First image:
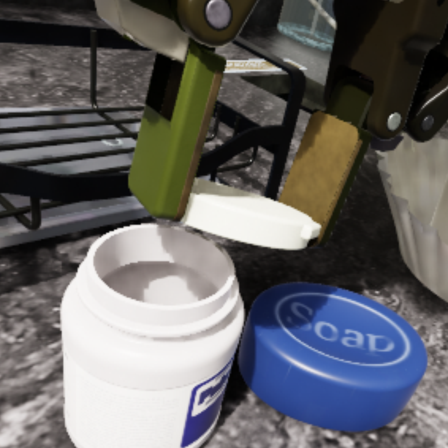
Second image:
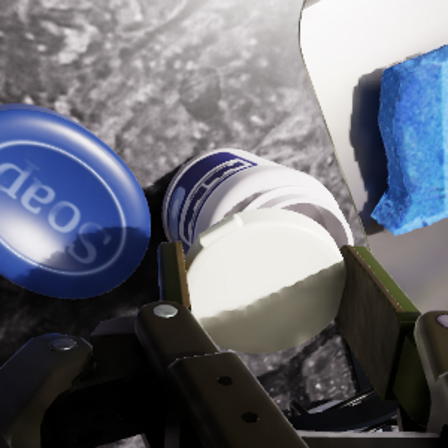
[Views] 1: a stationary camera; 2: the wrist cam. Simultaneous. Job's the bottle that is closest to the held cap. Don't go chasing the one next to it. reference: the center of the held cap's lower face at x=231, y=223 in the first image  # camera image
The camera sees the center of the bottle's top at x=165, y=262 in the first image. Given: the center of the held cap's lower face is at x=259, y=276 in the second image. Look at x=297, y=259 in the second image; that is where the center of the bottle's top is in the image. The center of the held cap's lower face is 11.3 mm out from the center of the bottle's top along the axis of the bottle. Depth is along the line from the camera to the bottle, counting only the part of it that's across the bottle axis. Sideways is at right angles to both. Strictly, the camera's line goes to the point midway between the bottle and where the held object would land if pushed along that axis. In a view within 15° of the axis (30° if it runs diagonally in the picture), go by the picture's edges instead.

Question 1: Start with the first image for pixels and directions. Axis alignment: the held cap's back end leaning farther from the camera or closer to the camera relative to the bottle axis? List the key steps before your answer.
If it were straight, the held cap would be seen about 59° from end-on
It's seen about 80° from end-on
Its back end leans 80 - 59 = 21° farther from the camera, so its leading end points closer to the camera
=> Farther

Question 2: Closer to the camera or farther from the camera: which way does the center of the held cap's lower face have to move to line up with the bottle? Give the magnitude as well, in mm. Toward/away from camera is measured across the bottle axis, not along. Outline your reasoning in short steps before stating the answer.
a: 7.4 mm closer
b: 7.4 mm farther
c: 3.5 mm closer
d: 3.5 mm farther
The first image: leading end at x=231, y=223, bottle at x=165, y=262
The second image: leading end at x=259, y=276, bottle at x=297, y=259
Let g be the gap along the axis, d the offset away from the first image's camera, and s the offset to the right in the first image
s ≈ 15.4 mm
In the first image it looks 12.8 mm out along the axis: 0.79 g + 0.61 d - 0.04 s = 12.8
In the second image it looks 9.3 mm across the axis (down is positive): 0.99 d + 0.13 s = 9.3
Solving: g = 11.3 mm, d = 7.4 mm
=> a
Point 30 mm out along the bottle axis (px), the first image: x=177, y=160
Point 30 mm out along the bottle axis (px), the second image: x=355, y=296
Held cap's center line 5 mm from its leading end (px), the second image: x=262, y=287
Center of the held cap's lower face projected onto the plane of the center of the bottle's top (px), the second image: x=243, y=262
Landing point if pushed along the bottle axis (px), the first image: x=225, y=255
